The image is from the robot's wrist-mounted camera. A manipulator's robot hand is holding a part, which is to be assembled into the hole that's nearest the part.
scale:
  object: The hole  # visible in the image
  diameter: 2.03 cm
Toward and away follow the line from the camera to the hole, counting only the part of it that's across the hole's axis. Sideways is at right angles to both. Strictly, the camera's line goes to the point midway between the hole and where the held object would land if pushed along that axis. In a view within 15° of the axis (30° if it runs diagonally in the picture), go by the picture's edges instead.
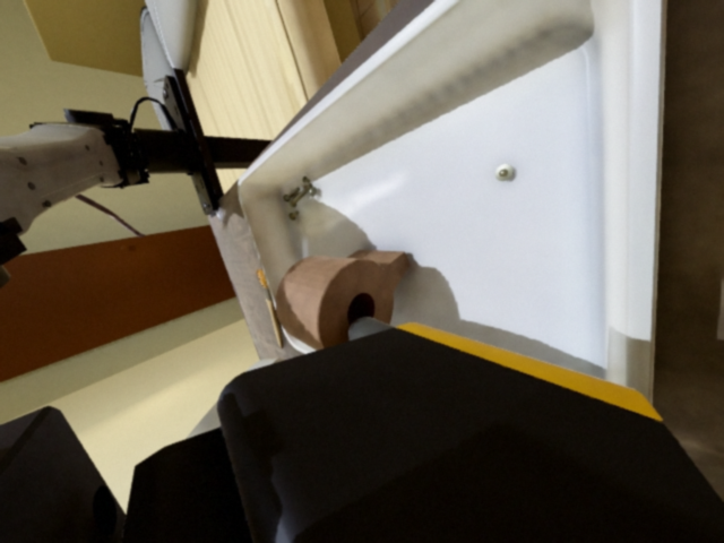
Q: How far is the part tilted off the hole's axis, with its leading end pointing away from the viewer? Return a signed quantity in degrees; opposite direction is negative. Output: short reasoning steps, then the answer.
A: If it were straight, the part would be seen about 48° from end-on
It's seen about 37° from end-on
Its tail end leans 48 - 37 = 11° toward the viewer, so its leading end points away from the viewer
=> +11

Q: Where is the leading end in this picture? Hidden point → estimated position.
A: (358, 329)

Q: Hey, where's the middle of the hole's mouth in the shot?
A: (361, 311)

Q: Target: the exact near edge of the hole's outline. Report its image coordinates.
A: (348, 306)

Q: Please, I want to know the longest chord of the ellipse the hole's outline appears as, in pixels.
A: 39 px

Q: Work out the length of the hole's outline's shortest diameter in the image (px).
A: 26 px

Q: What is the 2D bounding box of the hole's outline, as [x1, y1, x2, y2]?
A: [347, 292, 374, 330]

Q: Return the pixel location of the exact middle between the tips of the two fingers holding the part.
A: (538, 411)

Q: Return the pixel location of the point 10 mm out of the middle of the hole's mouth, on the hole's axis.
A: (376, 316)

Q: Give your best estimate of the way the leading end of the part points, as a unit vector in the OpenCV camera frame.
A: [-0.52, -0.12, 0.84]

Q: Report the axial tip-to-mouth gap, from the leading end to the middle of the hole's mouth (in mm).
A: 1.3 mm

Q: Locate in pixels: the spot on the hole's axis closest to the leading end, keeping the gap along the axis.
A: (363, 312)

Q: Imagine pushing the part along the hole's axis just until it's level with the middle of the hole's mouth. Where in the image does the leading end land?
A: (356, 329)

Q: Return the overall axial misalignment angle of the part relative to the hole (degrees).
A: 13 deg
